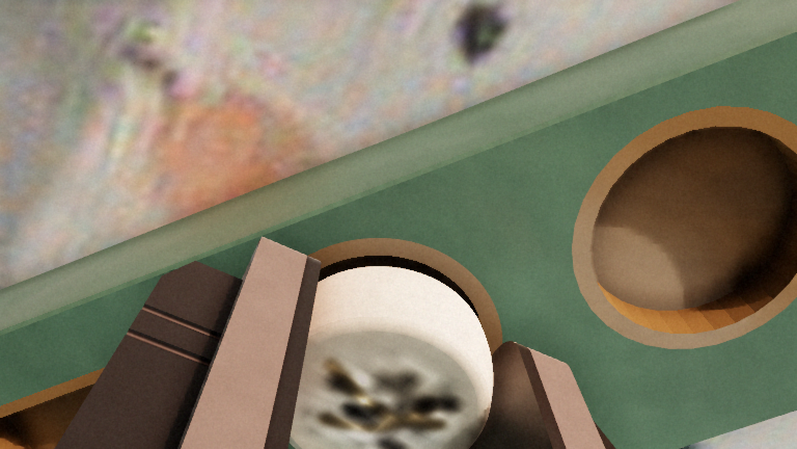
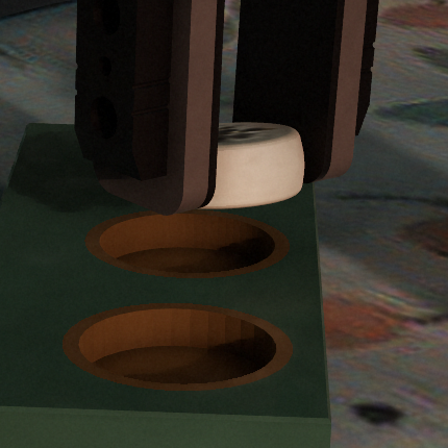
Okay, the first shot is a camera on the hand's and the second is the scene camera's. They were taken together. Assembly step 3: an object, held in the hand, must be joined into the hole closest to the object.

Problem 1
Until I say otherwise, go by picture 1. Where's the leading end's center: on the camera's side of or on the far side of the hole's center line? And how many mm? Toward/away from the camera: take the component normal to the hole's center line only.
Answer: camera's side, 7.1 mm
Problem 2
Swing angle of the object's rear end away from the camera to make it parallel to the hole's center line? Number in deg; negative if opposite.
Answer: -7
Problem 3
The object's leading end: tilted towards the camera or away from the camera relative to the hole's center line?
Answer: towards
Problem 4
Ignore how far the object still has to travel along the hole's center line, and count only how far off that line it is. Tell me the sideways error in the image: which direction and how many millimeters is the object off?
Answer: Right, 0.8 mm
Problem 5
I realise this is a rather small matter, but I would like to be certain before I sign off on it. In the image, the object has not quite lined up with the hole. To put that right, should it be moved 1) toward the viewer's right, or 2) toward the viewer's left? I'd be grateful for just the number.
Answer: 2
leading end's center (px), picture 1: [383, 345]
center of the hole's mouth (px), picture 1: [376, 352]
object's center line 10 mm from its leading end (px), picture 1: [377, 408]
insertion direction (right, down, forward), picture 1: [-0.04, -0.40, 0.91]
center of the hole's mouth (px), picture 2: [187, 242]
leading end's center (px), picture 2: [228, 195]
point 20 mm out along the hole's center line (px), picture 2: [190, 124]
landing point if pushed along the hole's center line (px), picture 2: [226, 250]
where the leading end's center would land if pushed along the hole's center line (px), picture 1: [381, 305]
